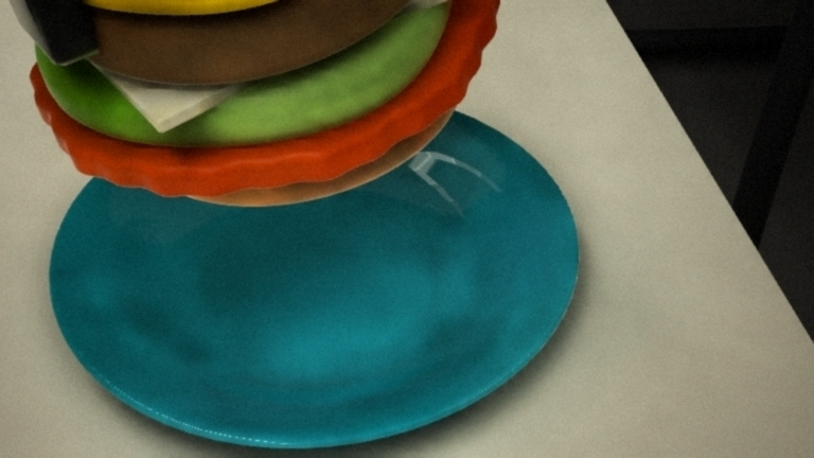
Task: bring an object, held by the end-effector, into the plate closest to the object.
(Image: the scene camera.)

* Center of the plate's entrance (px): [309, 252]
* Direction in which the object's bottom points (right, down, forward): [0.18, 0.73, 0.66]

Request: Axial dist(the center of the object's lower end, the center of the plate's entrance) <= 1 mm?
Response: No
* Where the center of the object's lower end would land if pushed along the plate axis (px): [303, 255]

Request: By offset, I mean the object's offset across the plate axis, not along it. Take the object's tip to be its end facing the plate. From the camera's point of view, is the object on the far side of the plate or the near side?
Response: The near side

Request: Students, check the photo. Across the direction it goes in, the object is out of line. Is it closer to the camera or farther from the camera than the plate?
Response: Closer

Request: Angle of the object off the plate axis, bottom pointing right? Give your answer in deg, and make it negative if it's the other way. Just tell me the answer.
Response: +10.9

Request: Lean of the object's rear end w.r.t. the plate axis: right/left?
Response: Left

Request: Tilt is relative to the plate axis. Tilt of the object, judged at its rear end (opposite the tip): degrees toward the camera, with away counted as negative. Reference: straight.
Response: 2.9°

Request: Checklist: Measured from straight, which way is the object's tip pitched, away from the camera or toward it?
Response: The tip is pitched 2.9° away from the camera.
